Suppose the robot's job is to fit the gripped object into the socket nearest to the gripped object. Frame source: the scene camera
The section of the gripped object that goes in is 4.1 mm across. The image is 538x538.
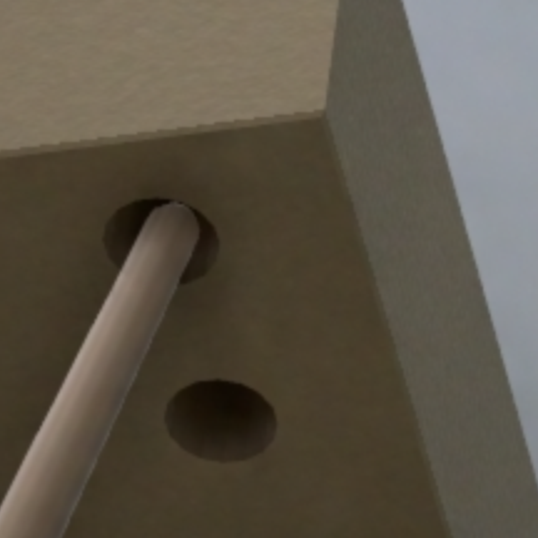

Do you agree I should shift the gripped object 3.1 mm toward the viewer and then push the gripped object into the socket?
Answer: No. That move goes the wrong way. Tilt the gripped object's back end 10° to the right and 5° away from the viewer, pivoting on its leading end. Shift the gripped object 3.1 mm away from the viewer. Then slide it straight in.

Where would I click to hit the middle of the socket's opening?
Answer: (161, 242)

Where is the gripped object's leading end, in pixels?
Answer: (179, 215)

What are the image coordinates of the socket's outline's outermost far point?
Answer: (154, 285)

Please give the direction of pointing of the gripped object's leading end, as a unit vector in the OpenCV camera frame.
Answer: [0.25, -0.53, 0.81]

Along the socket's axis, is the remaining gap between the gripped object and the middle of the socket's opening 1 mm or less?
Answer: yes

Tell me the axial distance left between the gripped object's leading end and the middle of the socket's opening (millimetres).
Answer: 0.4 mm

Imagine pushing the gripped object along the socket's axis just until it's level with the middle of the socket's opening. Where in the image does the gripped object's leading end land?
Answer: (179, 212)

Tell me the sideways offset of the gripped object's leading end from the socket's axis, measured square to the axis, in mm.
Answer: 3.3 mm
